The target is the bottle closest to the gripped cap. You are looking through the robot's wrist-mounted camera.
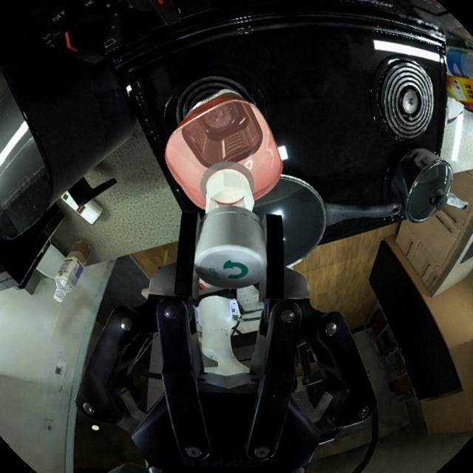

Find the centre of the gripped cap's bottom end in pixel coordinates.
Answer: [231, 231]
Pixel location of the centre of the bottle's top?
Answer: [230, 207]
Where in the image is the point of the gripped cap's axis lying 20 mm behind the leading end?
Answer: [230, 265]
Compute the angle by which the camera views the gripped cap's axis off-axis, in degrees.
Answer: 44°
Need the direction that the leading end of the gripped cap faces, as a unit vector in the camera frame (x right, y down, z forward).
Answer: [0.00, -0.71, 0.71]
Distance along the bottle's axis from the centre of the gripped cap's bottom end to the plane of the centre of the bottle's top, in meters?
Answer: 0.0149 m
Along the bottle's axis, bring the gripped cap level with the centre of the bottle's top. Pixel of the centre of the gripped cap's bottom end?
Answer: [229, 214]
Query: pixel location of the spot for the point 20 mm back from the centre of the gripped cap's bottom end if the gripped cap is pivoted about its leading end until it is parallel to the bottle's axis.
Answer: [234, 263]
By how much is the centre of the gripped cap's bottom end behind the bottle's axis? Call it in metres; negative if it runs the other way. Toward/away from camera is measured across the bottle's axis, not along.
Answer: 0.0040
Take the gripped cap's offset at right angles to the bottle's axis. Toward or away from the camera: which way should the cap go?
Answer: Toward the camera
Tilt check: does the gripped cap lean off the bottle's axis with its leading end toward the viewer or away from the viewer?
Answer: toward
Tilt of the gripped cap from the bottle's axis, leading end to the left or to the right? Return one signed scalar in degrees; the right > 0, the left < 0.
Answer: 5
